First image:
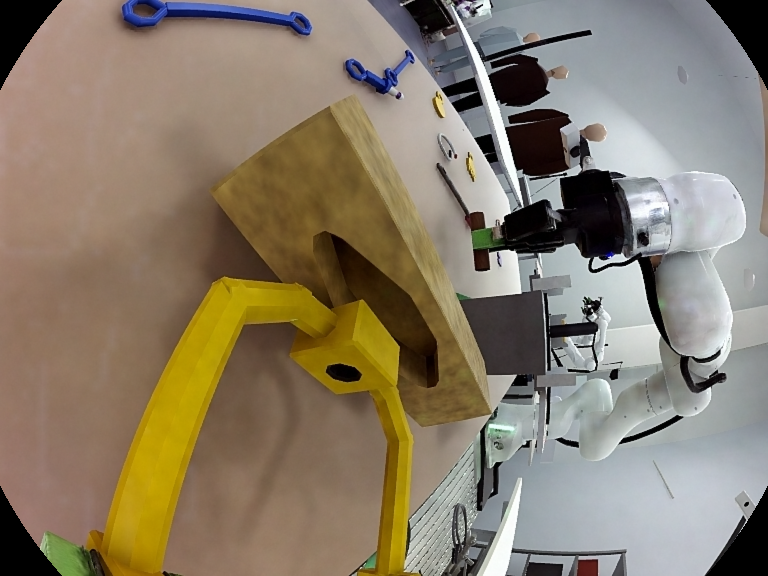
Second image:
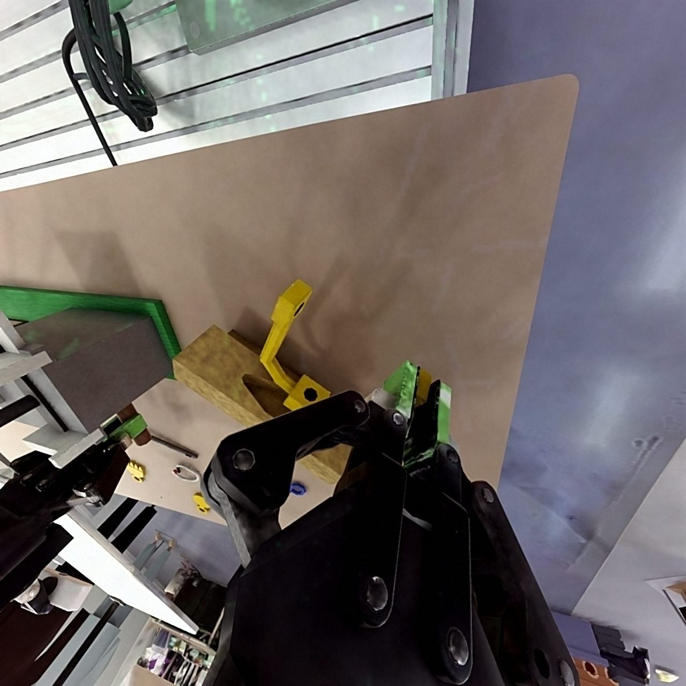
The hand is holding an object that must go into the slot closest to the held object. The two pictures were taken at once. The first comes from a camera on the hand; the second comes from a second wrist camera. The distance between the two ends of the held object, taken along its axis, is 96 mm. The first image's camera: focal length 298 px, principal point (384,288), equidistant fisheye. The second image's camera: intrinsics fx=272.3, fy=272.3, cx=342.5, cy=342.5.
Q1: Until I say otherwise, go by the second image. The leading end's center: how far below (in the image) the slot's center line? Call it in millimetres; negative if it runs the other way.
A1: -5
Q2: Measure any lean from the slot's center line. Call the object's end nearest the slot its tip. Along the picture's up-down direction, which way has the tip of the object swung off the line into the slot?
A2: Downward
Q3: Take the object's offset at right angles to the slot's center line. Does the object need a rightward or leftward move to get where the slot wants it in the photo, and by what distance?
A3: Leftward, 11 mm
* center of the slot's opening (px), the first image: (389,330)
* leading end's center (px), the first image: (351,331)
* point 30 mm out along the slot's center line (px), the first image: (383,411)
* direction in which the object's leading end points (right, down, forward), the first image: [0.09, -0.69, 0.72]
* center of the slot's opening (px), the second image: (288,407)
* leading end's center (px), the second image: (303,402)
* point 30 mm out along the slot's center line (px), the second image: (300,394)
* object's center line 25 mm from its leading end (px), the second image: (314,389)
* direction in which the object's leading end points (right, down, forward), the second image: [-0.43, 0.51, 0.74]
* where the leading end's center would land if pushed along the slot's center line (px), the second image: (302,403)
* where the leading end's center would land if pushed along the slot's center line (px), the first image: (353,324)
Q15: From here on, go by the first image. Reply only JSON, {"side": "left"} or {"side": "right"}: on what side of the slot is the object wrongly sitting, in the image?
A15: {"side": "left"}
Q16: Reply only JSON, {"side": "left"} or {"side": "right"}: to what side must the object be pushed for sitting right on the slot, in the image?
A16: {"side": "right"}
